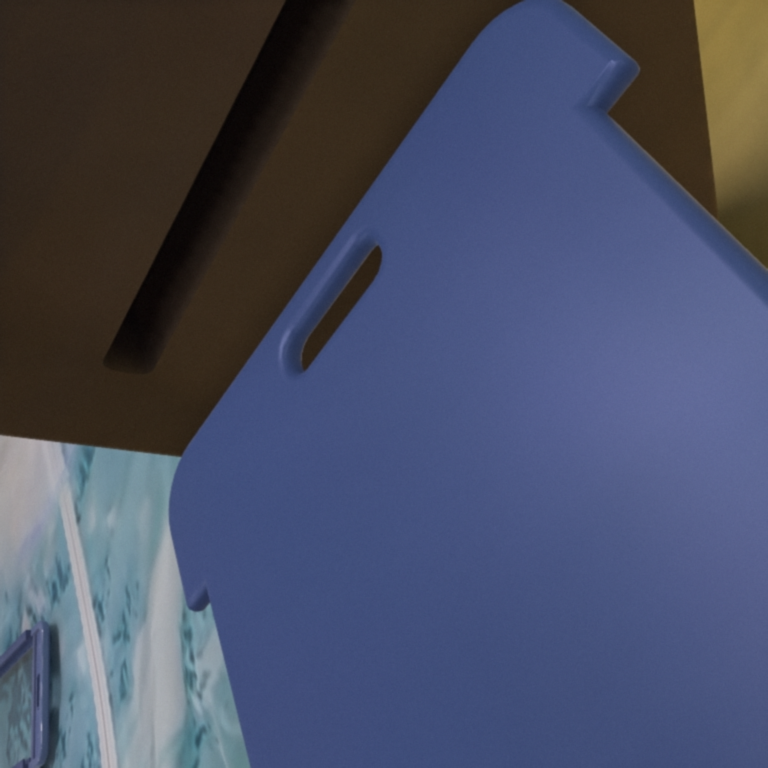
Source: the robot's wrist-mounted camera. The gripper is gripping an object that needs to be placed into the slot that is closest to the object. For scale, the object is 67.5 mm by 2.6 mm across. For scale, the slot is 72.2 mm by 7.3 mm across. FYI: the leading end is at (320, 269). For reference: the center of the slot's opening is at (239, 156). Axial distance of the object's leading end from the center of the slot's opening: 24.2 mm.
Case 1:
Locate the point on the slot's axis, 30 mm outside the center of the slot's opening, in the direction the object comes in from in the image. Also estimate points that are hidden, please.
(314, 318)
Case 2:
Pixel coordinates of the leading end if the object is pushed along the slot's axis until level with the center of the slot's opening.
(258, 145)
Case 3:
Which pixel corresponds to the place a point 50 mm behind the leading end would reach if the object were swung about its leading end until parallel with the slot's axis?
(545, 725)
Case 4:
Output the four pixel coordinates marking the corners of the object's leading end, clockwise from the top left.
(487, 12), (507, 26), (194, 462), (174, 458)
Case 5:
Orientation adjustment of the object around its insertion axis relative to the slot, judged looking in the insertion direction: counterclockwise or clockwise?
counterclockwise
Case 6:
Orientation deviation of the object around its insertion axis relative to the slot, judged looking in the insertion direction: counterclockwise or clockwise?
clockwise
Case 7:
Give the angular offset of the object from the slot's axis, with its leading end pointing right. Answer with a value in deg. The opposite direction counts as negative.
0
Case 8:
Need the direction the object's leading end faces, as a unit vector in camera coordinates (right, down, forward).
[-0.33, -0.67, 0.66]
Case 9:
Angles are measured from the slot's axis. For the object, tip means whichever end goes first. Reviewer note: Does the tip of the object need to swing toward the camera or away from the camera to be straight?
The tip needs to swing 2° toward the camera.
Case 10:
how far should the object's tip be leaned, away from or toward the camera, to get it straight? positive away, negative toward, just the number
-2°
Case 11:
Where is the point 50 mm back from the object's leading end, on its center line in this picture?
(536, 719)
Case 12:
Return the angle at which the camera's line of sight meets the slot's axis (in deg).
34°
